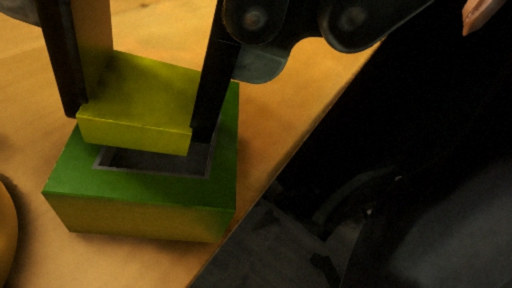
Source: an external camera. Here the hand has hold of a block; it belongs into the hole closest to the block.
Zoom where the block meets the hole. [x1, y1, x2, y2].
[0, 0, 270, 270]
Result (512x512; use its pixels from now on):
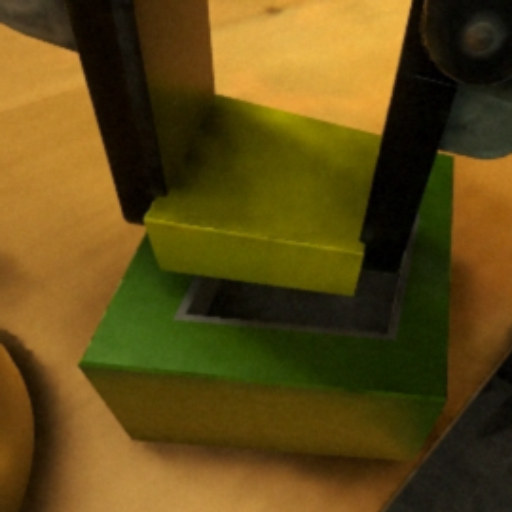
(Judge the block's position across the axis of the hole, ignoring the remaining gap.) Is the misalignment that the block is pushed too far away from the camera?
Yes
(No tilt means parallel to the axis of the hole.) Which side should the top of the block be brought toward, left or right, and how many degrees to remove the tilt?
Left, 1.8°
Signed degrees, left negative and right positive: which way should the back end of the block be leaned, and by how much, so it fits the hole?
-1.8°
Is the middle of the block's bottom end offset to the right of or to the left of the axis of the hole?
Left
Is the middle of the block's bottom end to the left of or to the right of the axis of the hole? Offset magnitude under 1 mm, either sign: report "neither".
Left
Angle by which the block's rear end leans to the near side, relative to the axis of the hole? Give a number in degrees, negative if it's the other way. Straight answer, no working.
+5.2
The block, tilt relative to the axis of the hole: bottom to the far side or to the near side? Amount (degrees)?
Far side, 5.2°
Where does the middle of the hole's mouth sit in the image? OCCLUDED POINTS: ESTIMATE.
[314, 259]
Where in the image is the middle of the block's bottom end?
[284, 225]
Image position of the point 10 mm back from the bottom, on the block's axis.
[285, 189]
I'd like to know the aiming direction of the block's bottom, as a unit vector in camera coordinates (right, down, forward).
[-0.32, 0.51, 0.80]
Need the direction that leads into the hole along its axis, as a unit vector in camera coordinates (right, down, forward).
[-0.28, 0.58, 0.76]
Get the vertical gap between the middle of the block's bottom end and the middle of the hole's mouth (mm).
4.4 mm
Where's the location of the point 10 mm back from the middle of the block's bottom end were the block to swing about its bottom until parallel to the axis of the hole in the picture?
[283, 185]
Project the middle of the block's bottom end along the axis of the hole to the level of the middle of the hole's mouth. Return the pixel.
[285, 241]
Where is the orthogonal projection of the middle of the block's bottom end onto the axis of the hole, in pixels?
[314, 243]
